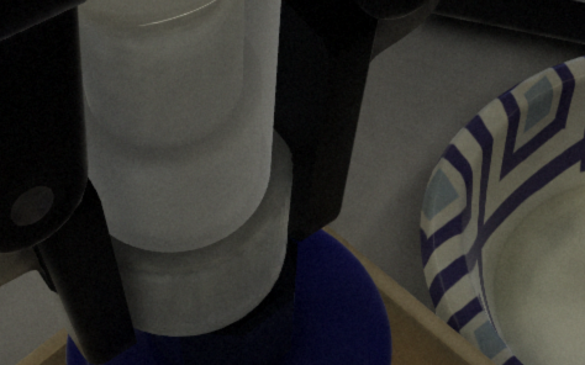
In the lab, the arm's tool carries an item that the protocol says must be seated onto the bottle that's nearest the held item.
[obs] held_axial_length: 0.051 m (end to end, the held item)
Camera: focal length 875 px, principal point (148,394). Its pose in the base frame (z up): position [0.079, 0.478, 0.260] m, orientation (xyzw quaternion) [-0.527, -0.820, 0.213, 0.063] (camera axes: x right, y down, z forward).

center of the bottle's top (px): (218,267)
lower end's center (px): (181,241)
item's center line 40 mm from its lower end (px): (156,20)
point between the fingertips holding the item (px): (179,241)
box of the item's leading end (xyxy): [78, 152, 286, 337]
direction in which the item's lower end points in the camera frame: [0.09, 0.33, 0.94]
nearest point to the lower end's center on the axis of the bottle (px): (217,253)
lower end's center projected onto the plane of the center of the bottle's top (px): (183,255)

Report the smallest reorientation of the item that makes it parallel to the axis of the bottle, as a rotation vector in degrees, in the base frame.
[4, -4, 0]

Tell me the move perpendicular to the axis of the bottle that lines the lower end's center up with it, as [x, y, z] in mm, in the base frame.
[0.0, 5.2, 0.0]

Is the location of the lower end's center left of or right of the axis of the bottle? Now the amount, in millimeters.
left, 4.5 mm

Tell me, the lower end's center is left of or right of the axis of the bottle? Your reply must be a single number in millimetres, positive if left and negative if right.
4.5

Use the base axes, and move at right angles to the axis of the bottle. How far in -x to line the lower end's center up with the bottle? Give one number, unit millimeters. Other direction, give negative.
0.0

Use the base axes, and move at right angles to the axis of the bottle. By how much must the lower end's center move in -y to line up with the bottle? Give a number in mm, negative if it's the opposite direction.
-5.2

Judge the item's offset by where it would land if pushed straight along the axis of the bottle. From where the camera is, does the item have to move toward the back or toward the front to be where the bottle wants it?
front

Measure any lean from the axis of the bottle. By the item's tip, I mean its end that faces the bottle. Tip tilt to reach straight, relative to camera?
5.3° toward the camera.

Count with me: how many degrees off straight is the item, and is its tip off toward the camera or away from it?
5.3 degrees, away from the camera.
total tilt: 5.5°
